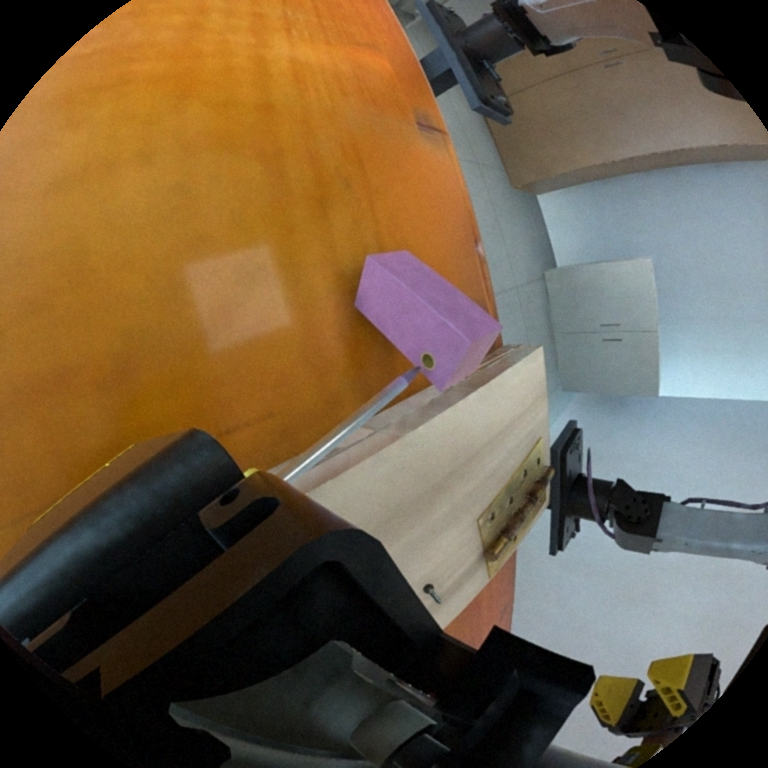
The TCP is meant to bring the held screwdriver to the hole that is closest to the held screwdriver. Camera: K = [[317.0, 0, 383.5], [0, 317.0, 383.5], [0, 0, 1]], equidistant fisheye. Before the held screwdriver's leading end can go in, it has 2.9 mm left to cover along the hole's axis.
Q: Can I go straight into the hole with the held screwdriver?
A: No. Tilt the held screwdriver's rear end 10° toward the top of the picture, pivoting on its leading end. Shift the held screwdriver 1.1 mm toward the top of the picture and 3.4 mm toward the viewer. Then guide it straight in.
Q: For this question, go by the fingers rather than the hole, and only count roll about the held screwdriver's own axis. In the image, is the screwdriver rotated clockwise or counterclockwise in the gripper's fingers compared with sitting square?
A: counterclockwise
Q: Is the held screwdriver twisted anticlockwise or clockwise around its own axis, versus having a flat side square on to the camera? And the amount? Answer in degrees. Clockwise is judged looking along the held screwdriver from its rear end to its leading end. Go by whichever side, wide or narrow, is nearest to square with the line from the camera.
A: Can't tell exactly from this view: probably between 17° clockwise and 10° anticlockwise. A closer look or another angle would help.
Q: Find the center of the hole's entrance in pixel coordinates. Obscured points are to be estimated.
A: (427, 361)
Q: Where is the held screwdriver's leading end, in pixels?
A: (420, 367)
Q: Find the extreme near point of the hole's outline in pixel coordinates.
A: (432, 358)
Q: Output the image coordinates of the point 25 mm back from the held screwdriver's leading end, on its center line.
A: (384, 397)
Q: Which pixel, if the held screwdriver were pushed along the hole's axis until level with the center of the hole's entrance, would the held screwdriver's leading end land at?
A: (424, 365)
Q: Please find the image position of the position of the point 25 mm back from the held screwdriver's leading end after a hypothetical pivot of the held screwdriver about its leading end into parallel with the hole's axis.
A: (377, 387)
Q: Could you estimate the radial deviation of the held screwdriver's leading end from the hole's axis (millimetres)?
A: 3.5
